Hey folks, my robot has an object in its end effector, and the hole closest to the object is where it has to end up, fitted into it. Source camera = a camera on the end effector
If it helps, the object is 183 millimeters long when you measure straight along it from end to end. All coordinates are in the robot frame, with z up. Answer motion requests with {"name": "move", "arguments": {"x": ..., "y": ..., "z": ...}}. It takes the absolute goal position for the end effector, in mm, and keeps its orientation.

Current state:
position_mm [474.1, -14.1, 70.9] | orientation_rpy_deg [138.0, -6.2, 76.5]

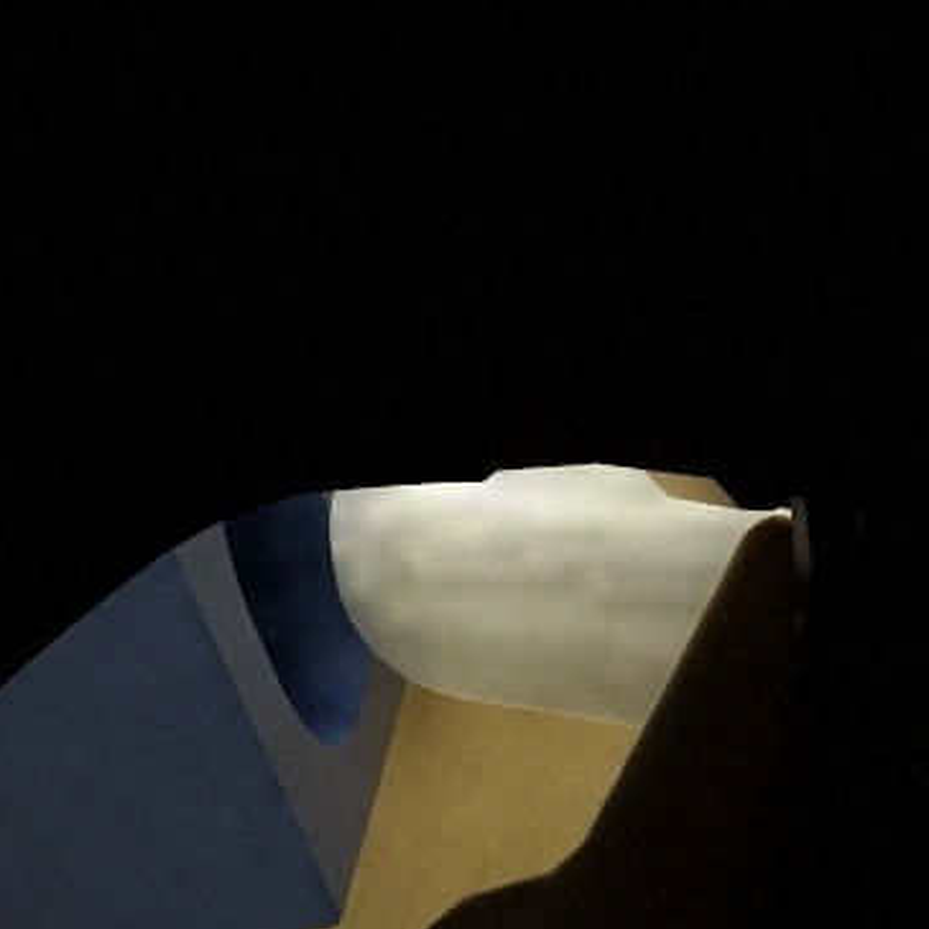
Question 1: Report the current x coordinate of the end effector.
474.1 mm
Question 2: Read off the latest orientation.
[138.0, -6.2, 76.5]
